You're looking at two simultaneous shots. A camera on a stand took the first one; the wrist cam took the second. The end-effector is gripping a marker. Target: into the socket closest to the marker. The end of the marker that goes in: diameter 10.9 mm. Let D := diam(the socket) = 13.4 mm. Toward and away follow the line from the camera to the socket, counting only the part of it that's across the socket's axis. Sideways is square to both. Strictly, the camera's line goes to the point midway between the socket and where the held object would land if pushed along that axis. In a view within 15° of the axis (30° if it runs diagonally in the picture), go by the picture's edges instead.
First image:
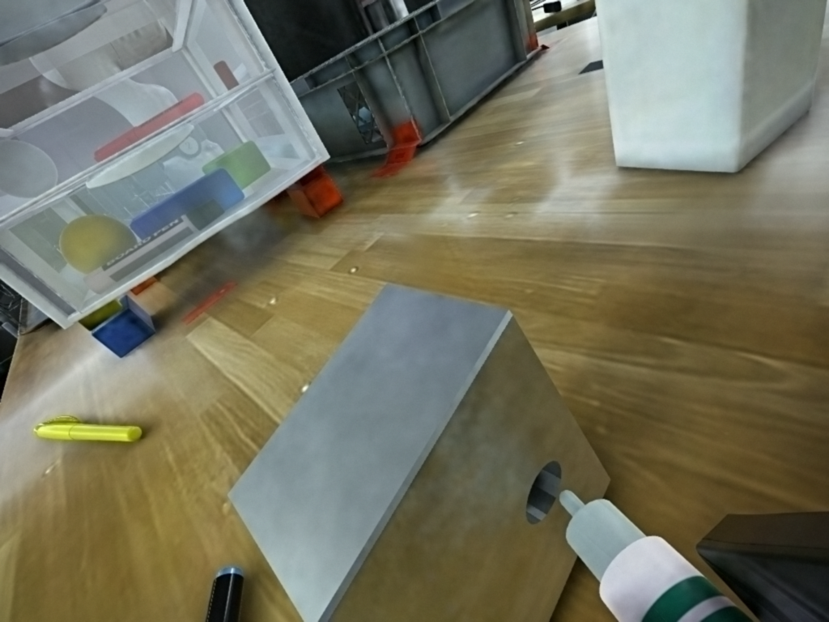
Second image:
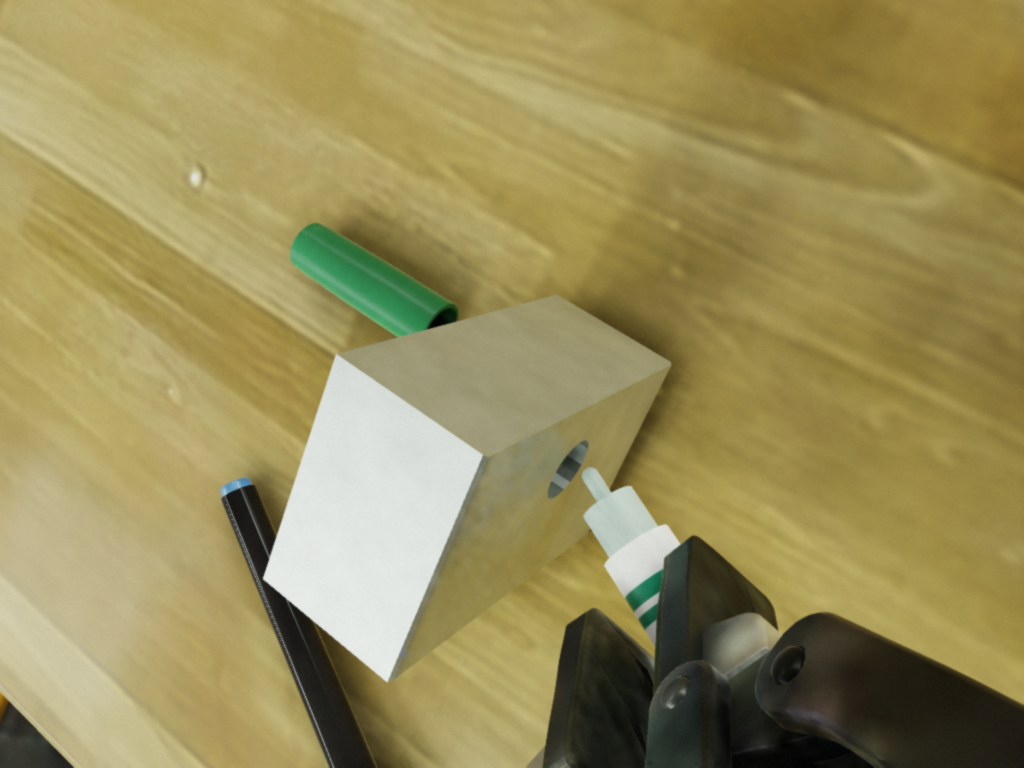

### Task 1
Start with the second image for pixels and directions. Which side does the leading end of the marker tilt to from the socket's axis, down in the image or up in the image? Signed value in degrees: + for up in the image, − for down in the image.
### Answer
23
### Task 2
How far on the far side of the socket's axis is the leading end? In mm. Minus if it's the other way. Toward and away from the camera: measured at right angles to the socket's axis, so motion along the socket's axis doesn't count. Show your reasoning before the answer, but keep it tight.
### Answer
The second image: leading end at (585, 468), socket at (568, 469)
The first image: leading end at (562, 493), socket at (544, 492)
Let g be the gap along the axis, d the offset away from the second image's camera, and s the offset downward in the second image
s ≈ -2.0 mm
In the second image it looks 2.7 mm out along the axis: 0.97 g + 0.26 d = 2.7
In the first image it looks -1.6 mm across the axis (down is positive): 0.58 d + 0.81 s = -1.6
Solving: g = 2.8 mm, d = 0.0 mm
So: 0.0
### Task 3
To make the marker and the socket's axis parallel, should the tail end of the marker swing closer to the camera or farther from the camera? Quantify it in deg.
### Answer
farther, 1 degree
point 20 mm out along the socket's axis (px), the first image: (651, 553)
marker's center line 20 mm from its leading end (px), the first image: (646, 583)
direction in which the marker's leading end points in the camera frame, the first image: [-0.33, -0.30, 0.90]
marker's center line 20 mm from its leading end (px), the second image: (642, 555)
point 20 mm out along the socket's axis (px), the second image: (654, 526)
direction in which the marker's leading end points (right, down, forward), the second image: [-0.50, -0.78, 0.36]
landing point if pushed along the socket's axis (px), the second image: (574, 461)
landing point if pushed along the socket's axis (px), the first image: (549, 486)
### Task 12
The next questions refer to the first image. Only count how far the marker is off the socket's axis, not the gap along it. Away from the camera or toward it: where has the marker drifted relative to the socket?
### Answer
Away from it
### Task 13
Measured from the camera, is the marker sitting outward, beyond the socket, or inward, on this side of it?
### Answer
Outward
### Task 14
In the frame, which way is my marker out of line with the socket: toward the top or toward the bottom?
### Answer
top
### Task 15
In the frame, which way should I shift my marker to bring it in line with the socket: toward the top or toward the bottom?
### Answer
bottom
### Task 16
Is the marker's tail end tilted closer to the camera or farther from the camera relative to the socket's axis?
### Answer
closer
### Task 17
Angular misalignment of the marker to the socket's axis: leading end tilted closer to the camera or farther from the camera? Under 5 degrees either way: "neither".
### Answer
farther
